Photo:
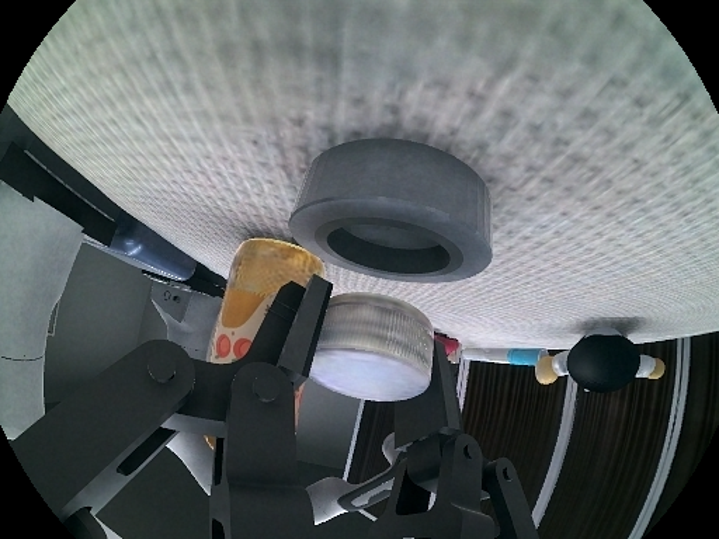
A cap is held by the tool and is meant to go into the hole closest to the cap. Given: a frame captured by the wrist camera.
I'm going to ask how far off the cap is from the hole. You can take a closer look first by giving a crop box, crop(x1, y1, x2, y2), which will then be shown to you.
crop(270, 170, 510, 410)
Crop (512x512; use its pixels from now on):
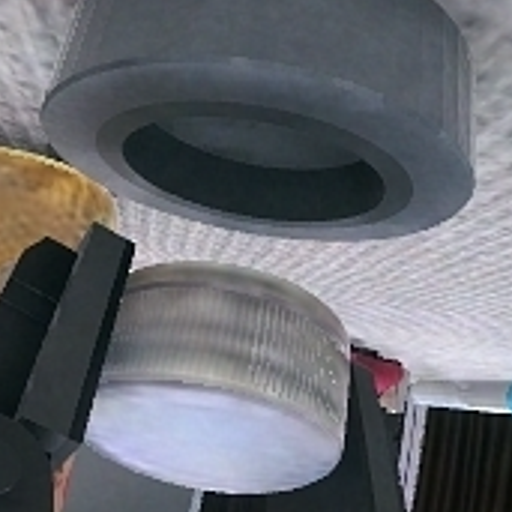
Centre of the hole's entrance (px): (252, 179)
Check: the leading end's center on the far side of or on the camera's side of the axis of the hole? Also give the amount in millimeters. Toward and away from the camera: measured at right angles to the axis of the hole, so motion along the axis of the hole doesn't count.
4.2 mm to the far side
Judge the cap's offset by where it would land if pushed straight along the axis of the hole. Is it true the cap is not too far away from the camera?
No
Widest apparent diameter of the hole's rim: 266 px
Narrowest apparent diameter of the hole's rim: 95 px
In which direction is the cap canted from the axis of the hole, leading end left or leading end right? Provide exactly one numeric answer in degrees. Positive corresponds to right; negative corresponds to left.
0
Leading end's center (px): (219, 344)
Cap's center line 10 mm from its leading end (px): (208, 401)
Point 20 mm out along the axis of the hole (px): (229, 303)
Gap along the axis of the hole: 26.0 mm
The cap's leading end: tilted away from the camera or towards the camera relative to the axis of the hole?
Away
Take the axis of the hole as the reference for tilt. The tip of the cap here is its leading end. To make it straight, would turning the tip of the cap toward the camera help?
Yes
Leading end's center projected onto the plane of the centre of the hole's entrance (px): (249, 187)
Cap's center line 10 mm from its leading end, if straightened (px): (207, 407)
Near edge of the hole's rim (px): (262, 122)
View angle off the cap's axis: 58 degrees
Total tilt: 29 degrees
